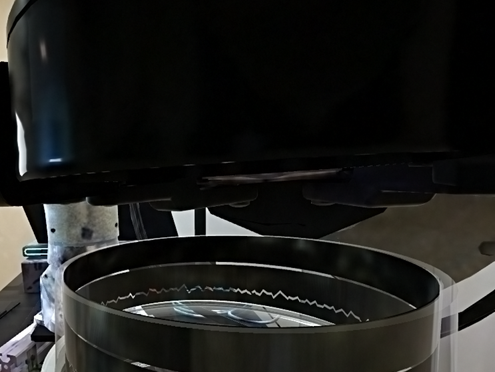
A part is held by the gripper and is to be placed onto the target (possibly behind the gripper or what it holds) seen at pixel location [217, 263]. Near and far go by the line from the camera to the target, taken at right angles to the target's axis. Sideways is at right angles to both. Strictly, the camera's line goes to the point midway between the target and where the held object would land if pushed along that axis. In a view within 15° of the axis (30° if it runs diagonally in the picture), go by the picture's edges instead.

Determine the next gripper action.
Tilt the part's tail end 2.5 deg closer to the camera, pivoting on its lower end. Shift the part 1 mm right. Then guide it straight on.
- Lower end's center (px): [209, 173]
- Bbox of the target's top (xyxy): [54, 234, 460, 334]
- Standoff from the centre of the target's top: 13 mm
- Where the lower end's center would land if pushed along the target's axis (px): [210, 262]
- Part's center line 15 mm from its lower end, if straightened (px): [209, 59]
